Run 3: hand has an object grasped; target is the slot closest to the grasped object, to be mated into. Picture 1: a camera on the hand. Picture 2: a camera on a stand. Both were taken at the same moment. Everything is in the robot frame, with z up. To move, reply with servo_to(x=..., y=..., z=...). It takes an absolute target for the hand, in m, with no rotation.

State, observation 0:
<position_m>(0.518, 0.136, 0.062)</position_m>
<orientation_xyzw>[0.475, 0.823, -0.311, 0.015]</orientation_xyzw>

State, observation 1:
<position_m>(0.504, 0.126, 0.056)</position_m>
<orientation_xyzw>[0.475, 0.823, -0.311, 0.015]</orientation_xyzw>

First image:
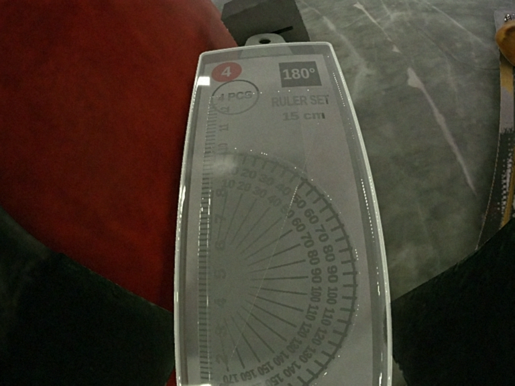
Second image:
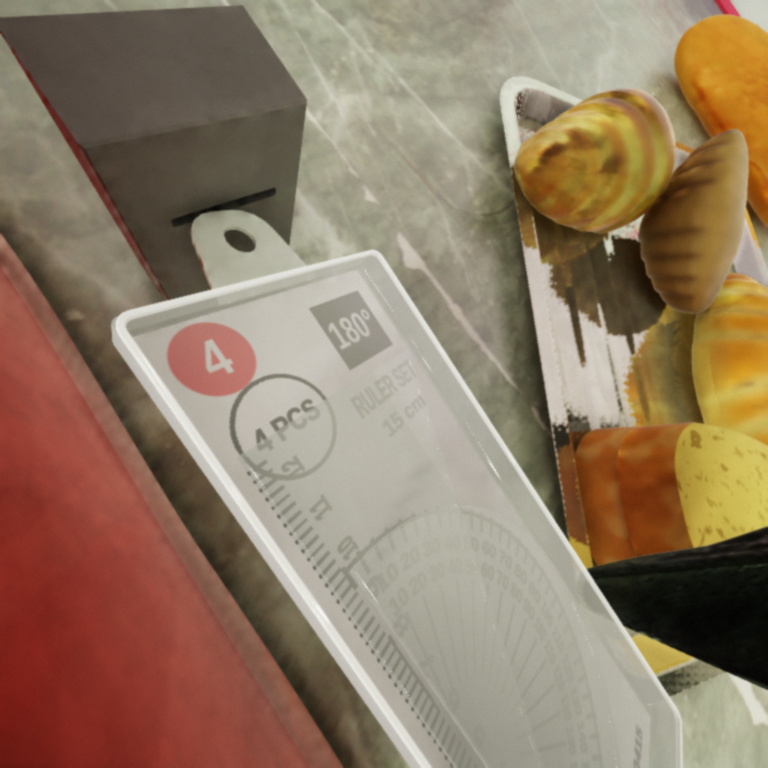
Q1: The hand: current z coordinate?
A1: 0.056 m
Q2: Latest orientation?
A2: [0.475, 0.823, -0.311, 0.015]
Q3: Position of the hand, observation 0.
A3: (0.518, 0.136, 0.062)
